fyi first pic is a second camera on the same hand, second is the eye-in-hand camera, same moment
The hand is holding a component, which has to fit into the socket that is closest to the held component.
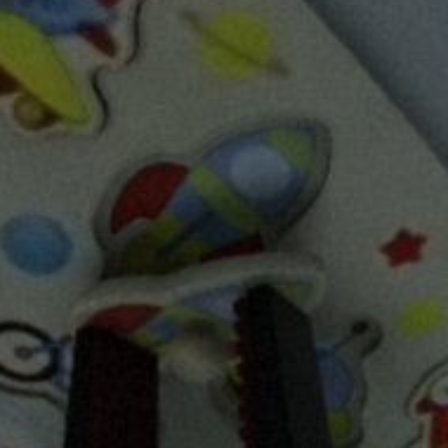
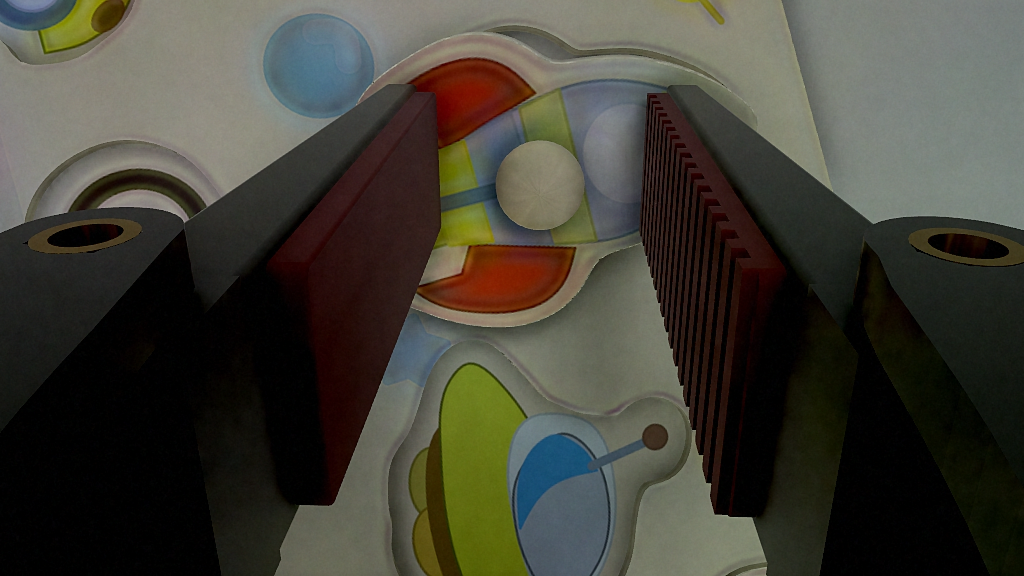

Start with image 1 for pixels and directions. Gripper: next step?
Swing the component's back end 25° towards the camera, pivoting on its leading end. Move the component 4 mm right and 12 mm towards the camera. Then push it straight in.
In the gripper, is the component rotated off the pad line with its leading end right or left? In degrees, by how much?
0°
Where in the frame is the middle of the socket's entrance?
(207, 222)
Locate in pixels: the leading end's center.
(189, 313)
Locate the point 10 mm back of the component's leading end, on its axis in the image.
(188, 354)
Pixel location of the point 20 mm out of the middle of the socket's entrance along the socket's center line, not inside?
(207, 271)
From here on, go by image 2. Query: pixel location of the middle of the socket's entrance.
(553, 148)
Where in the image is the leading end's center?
(522, 176)
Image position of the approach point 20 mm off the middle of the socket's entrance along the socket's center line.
(578, 125)
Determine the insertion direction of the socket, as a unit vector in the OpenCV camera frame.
[-0.15, 0.03, 0.99]
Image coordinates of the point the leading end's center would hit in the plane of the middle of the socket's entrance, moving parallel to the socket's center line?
(504, 193)
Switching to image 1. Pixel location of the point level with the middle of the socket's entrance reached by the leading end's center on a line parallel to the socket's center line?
(191, 261)
